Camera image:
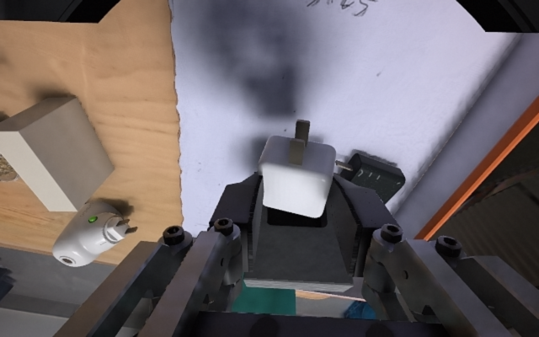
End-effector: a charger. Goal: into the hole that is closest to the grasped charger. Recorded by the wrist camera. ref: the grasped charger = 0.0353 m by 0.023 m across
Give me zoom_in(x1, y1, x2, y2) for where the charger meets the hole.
zoom_in(200, 100, 380, 280)
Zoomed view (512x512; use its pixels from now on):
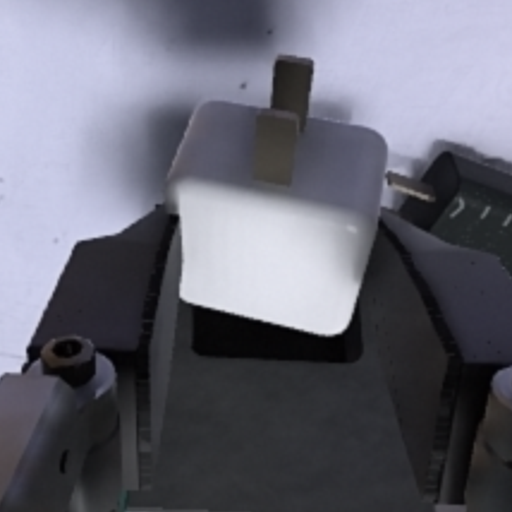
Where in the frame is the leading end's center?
(266,277)
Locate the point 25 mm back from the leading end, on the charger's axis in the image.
(274,201)
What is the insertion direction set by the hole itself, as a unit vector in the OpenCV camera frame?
[0.00, 0.56, 0.83]
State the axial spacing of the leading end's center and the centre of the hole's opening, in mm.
12.4 mm
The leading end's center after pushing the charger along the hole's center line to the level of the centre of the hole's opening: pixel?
(262,303)
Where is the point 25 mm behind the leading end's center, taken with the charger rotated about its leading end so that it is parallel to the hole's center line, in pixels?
(278,211)
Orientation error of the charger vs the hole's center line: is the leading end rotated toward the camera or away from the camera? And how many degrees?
Toward, 5°
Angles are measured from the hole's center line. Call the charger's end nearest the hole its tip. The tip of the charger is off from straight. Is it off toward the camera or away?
toward
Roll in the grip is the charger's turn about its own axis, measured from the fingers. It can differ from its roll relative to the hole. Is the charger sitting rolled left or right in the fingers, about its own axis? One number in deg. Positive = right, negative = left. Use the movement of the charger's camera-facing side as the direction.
-13
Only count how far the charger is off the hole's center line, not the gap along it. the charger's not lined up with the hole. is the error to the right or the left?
to the left
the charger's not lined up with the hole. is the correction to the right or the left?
to the right
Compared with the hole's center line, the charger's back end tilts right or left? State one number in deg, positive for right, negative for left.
-2
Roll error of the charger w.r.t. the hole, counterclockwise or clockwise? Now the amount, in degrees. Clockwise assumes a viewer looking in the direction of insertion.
Clockwise, 13°
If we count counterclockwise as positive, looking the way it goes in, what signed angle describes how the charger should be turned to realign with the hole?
13°
